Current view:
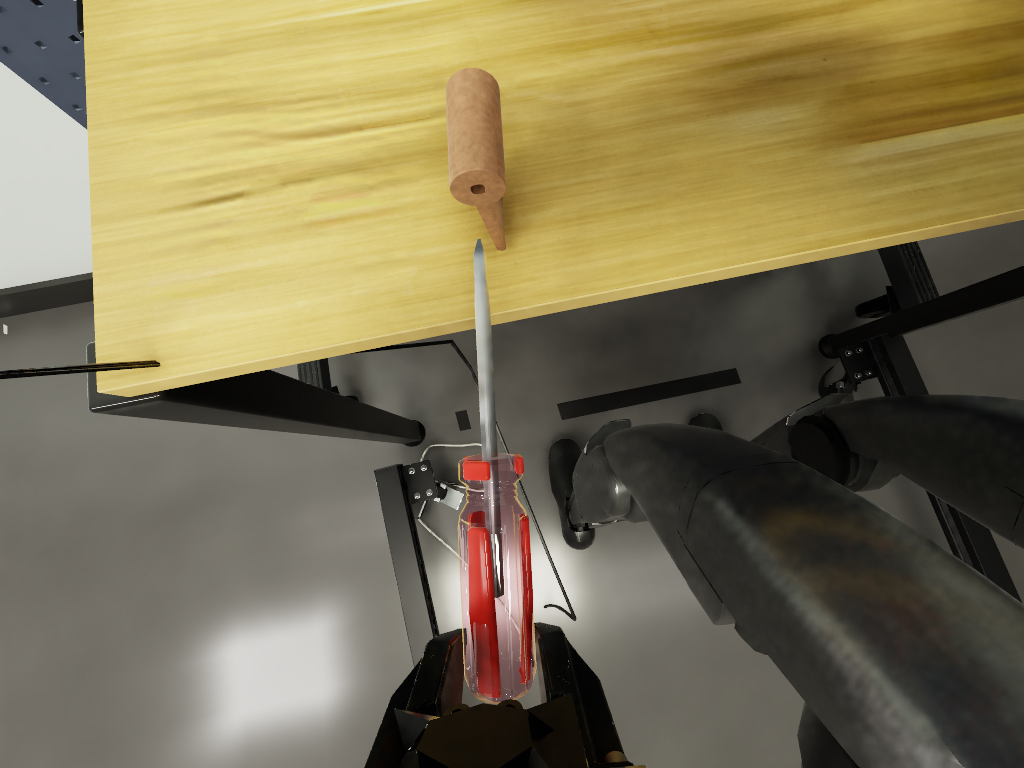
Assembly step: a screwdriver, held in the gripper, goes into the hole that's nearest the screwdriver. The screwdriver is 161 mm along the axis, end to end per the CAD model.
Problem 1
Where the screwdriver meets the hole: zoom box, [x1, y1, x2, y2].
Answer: [410, 140, 570, 300]
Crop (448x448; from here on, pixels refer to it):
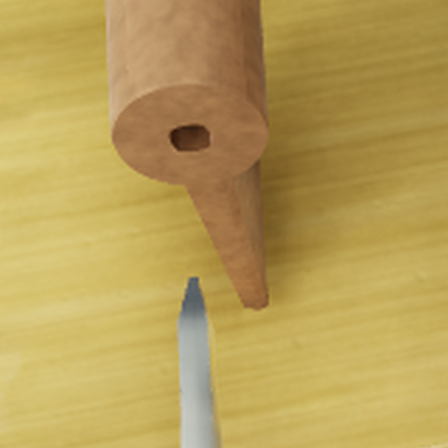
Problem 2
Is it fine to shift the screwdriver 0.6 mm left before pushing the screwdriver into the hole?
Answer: No. That move goes the wrong way. Tilt the screwdriver's back end 7.2° toward the camera, pivoting on its leading end. Move the screwdriver 0.6 mm right. Then guide it straight in.
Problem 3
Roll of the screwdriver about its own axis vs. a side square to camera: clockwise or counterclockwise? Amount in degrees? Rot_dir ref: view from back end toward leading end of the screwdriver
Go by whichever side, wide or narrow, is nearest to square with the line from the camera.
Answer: Hard to tell from this view: somewhere between 7.0° clockwise and 20.0° counterclockwise. I'd look again from closer, or from another side.
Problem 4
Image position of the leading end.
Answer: (193, 278)
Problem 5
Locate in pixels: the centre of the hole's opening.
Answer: (190, 138)
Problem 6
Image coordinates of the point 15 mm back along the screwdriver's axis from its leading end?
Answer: (199, 390)
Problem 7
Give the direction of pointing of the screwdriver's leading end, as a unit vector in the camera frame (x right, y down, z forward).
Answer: [-0.05, -1.00, 0.05]
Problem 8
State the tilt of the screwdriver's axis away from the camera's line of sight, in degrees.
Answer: 67.5
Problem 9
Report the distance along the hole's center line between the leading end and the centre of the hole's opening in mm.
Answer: 20.6 mm
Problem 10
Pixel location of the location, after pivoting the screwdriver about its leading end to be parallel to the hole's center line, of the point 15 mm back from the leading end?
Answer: (199, 384)
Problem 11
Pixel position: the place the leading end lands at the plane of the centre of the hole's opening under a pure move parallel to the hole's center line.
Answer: (186, 139)
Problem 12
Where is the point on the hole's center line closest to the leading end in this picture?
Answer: (198, 278)
